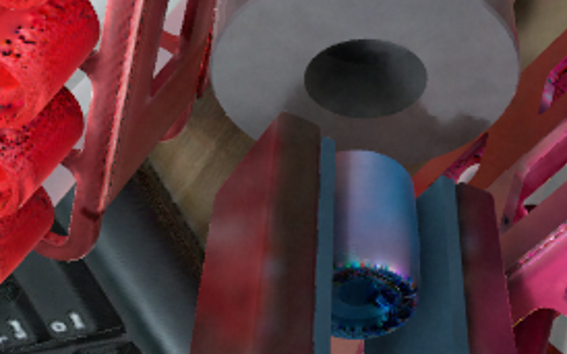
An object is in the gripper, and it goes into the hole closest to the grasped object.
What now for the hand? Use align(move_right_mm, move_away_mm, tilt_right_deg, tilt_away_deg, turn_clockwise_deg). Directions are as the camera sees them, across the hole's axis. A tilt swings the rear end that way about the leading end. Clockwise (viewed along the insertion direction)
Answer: align(1.8, -0.2, -3, 10, 0)
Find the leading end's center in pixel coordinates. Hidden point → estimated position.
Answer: (353, 192)
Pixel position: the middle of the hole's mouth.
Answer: (365, 80)
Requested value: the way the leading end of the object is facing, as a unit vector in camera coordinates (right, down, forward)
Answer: [-0.07, -0.58, 0.81]
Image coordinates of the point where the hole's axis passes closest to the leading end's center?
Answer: (366, 191)
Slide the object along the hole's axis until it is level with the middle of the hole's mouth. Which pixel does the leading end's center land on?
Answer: (353, 81)
